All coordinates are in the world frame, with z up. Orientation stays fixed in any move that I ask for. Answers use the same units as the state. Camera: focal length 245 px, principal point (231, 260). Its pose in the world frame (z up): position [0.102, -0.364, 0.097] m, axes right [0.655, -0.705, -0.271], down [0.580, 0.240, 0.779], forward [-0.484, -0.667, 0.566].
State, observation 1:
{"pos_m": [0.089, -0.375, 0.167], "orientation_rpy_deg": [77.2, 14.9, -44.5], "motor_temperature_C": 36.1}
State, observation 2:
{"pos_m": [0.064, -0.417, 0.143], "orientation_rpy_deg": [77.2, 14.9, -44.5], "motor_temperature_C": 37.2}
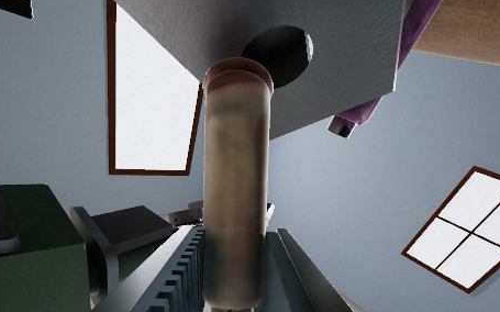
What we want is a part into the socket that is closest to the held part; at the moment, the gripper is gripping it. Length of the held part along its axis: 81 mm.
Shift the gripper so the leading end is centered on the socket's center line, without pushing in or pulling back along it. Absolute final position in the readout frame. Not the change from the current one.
[0.071, -0.428, 0.139]
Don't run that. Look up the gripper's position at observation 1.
[0.089, -0.375, 0.167]
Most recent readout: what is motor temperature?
37.2 C
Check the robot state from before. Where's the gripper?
[0.064, -0.417, 0.143]
